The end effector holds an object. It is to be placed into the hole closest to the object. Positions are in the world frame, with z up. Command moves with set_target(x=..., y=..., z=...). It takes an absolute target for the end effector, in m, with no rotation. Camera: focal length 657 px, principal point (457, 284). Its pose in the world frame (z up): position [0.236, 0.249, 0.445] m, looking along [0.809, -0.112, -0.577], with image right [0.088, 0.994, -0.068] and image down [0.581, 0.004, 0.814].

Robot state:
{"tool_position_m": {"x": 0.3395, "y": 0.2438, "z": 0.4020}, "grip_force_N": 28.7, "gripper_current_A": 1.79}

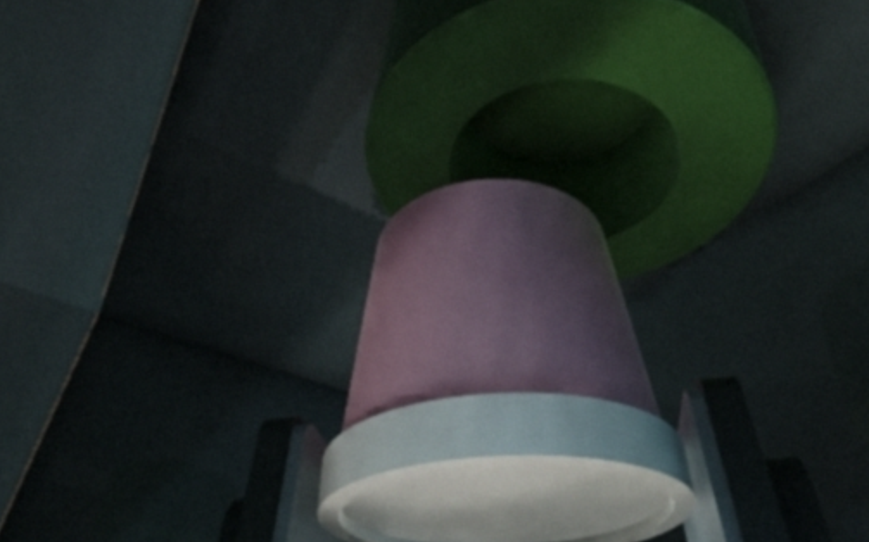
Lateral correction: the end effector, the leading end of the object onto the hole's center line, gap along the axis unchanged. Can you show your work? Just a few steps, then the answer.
Now at {"x": 0.3395, "y": 0.2438, "z": 0.4020}
Move by {"x": 0.0042, "y": 0.0146, "z": 0.0000}
x: 0.3395 + 0.0042 = 0.3437
y: 0.2438 + 0.0146 = 0.2584
z: 0.4020 + 0.0000 = 0.4020
Answer: set_target(x=0.3437, y=0.2584, z=0.4020)
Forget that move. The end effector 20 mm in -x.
set_target(x=0.3195, y=0.2438, z=0.4020)
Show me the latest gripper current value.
1.79 A
